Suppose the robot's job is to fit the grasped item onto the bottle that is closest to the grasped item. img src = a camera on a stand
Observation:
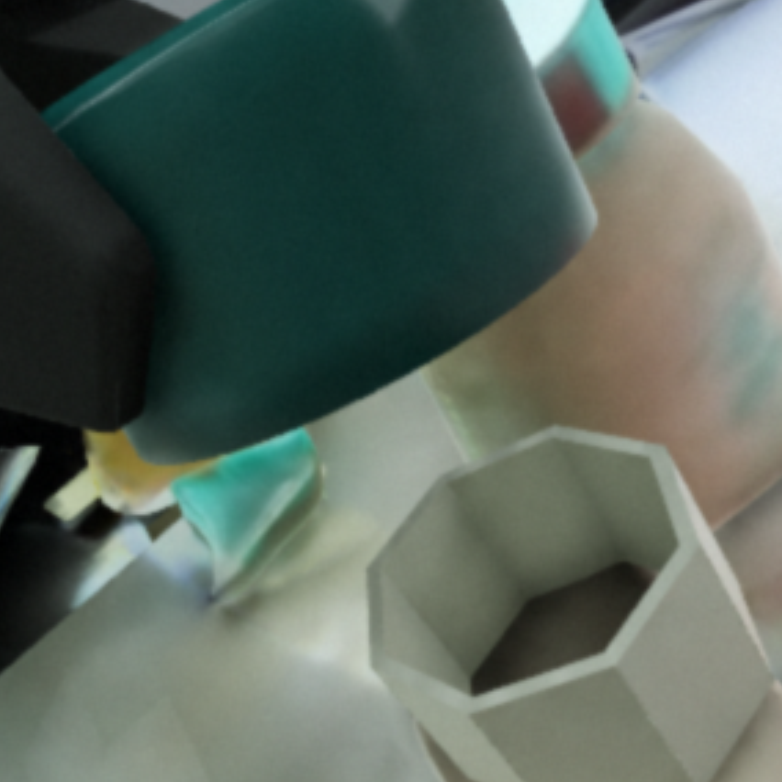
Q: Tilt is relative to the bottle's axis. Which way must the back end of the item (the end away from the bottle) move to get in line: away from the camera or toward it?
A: Toward it
